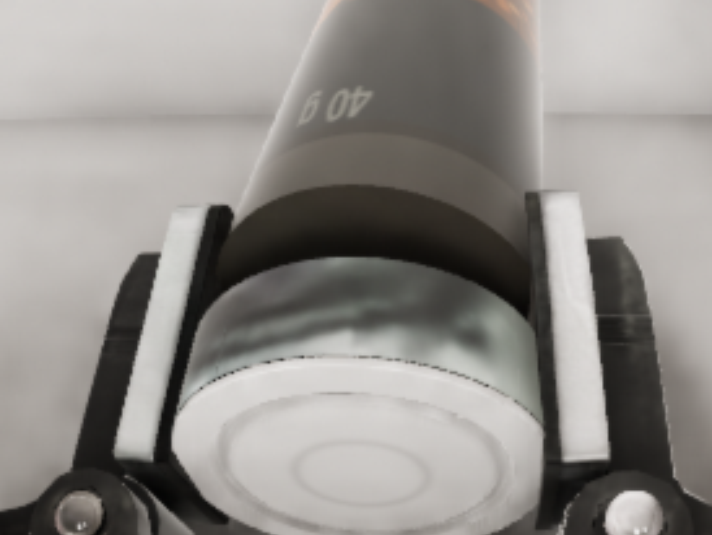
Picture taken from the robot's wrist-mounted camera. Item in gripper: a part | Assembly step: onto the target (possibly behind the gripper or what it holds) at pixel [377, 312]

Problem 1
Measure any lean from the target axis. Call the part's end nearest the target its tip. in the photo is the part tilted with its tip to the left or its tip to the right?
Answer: left
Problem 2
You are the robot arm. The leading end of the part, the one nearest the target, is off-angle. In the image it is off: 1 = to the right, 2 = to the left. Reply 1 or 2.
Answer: 2
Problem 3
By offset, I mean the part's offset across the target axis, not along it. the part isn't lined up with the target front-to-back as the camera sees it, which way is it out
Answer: back, away from the camera
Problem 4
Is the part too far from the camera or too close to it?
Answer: Too far from the camera, by 0.9 mm.
